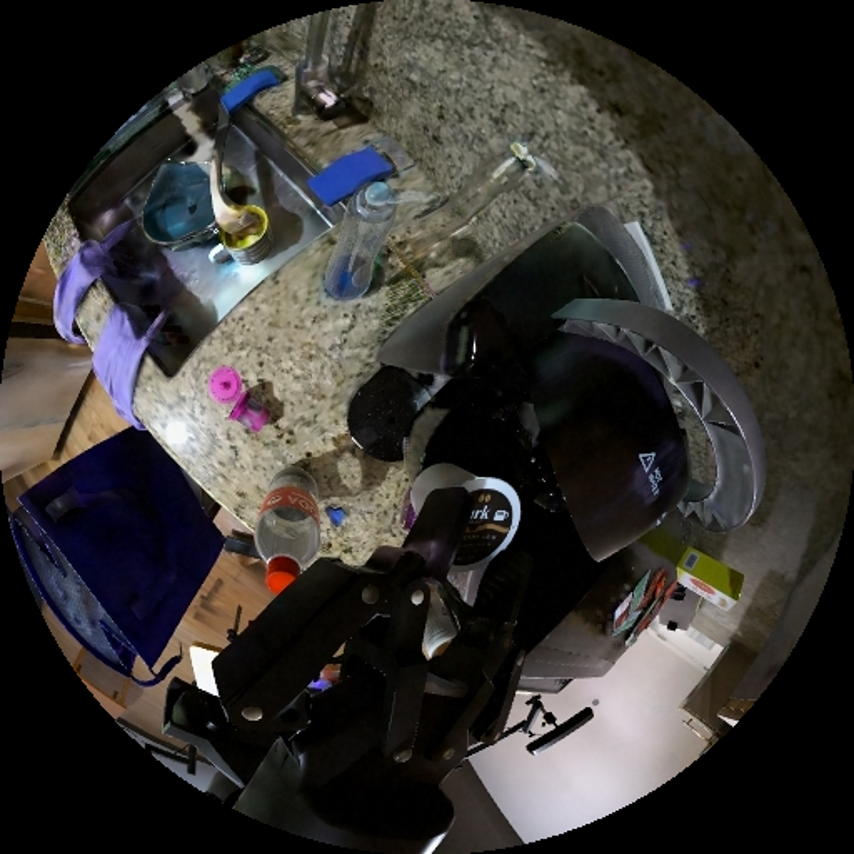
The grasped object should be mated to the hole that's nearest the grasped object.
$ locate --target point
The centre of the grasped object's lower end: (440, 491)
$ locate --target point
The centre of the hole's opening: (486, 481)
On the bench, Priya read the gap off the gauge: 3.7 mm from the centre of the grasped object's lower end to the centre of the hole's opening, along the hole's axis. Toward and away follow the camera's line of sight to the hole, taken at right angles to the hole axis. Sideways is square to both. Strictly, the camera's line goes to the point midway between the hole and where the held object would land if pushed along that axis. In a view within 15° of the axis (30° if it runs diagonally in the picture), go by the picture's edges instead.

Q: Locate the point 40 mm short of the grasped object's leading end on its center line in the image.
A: (472, 525)
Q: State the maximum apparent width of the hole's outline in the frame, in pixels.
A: 73 px
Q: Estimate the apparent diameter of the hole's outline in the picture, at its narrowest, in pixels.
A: 56 px
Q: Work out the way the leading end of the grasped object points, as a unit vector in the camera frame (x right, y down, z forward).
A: [-0.34, -0.22, 0.91]
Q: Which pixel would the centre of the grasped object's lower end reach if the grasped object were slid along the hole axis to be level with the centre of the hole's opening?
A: (437, 489)
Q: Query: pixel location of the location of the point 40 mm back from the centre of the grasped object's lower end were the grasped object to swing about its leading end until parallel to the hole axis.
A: (472, 524)
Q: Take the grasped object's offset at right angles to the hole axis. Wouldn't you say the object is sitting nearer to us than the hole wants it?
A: Yes
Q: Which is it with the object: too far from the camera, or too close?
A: Too close to the camera, 24.9 mm.
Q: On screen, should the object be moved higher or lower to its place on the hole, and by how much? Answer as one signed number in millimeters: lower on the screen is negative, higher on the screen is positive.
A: +22.6 mm
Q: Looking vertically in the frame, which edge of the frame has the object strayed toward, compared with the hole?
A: The bottom edge
